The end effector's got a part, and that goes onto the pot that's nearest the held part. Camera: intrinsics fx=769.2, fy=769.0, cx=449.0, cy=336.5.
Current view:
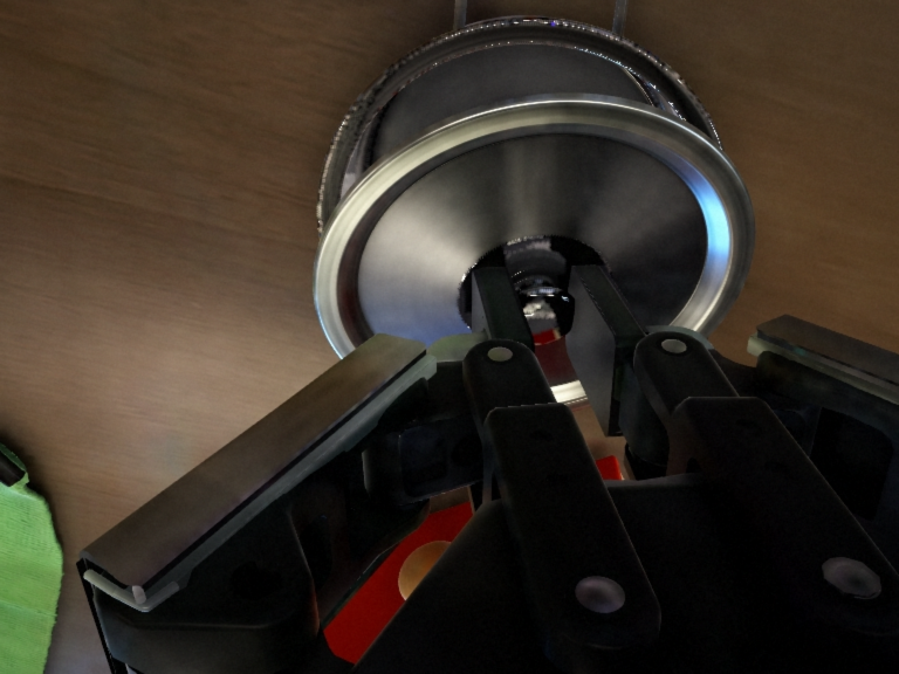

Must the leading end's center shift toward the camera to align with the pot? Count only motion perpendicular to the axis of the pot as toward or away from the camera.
Yes
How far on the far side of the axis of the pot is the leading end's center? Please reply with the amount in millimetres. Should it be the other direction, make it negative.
4.1
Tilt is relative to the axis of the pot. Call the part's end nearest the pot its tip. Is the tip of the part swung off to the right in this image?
No.
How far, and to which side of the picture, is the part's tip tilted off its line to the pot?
5° to the left
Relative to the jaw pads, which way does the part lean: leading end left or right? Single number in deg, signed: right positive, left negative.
0
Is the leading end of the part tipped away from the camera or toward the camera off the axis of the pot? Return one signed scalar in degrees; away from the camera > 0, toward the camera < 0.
-13
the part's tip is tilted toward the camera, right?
yes
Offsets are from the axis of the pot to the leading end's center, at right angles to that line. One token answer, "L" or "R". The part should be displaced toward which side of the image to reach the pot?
L
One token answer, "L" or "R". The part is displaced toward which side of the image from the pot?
R
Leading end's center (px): (531, 282)
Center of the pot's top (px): (520, 233)
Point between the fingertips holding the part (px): (535, 306)
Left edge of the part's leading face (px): (351, 310)
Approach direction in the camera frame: [0.04, -0.59, 0.81]
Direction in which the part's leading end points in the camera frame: [-0.08, -0.74, 0.66]
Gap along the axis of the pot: 16.3 mm
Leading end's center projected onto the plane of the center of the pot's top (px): (528, 247)
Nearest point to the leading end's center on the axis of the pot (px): (522, 268)
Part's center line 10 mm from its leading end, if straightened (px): (533, 306)
